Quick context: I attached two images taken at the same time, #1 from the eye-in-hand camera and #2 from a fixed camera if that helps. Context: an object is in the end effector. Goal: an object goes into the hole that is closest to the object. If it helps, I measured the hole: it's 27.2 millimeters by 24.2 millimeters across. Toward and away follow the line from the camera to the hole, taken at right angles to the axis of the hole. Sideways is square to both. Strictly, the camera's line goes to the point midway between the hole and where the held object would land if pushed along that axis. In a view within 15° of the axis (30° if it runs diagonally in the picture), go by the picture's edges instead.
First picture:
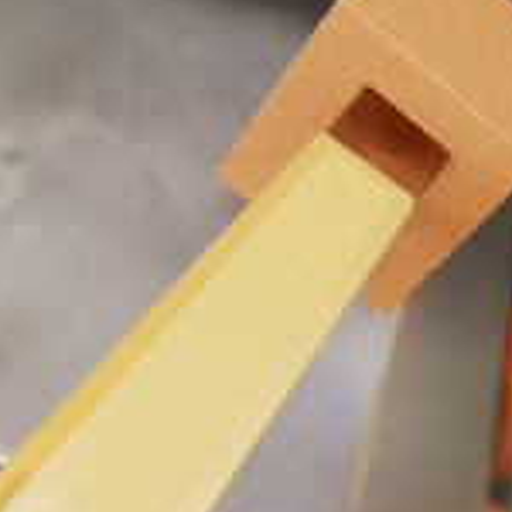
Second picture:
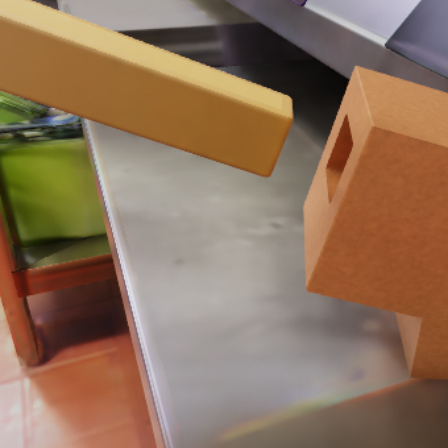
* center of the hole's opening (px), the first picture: (384, 153)
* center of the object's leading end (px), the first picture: (345, 197)
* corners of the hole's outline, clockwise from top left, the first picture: (364, 80), (461, 162), (404, 223), (312, 146)
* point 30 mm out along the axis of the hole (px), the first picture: (325, 227)
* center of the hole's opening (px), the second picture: (338, 157)
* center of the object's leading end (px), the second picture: (282, 137)
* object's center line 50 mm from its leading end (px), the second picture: (139, 87)
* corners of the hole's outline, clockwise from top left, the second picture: (346, 111), (353, 144), (329, 206), (325, 168)
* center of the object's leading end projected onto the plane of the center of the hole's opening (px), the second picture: (339, 153)
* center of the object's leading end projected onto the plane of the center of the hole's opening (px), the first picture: (386, 147)
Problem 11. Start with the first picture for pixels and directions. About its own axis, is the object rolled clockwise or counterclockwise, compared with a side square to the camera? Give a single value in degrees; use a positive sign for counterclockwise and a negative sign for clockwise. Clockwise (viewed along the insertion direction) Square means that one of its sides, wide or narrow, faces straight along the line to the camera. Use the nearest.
3
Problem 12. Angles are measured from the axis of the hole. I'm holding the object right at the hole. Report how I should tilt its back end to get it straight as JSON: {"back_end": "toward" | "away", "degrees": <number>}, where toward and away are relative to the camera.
{"back_end": "away", "degrees": 4}
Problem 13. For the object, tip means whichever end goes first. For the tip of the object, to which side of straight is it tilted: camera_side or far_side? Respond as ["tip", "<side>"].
["tip", "far_side"]
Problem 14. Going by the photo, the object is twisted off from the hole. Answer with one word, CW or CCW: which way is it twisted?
CCW
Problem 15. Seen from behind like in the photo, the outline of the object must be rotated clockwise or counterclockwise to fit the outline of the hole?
clockwise
